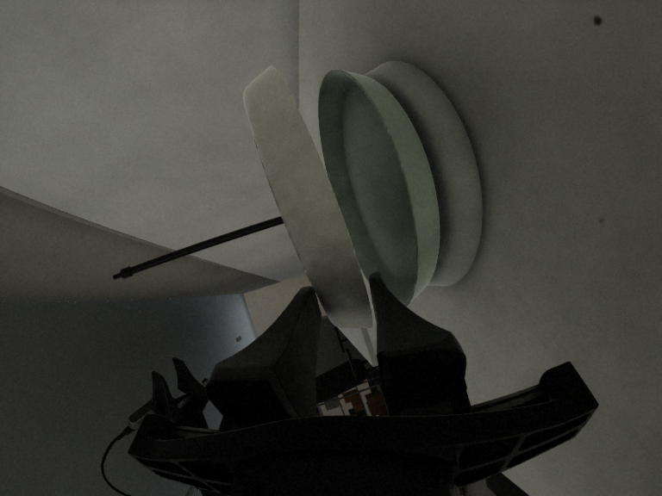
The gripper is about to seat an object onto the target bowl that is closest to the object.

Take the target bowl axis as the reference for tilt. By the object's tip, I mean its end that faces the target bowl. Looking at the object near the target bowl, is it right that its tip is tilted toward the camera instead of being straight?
Yes

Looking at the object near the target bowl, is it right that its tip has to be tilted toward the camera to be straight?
No

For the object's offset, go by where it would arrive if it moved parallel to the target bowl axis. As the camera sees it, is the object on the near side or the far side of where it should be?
the near side

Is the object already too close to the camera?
Yes

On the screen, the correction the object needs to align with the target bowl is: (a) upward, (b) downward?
(b) downward

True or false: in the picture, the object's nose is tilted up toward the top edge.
True
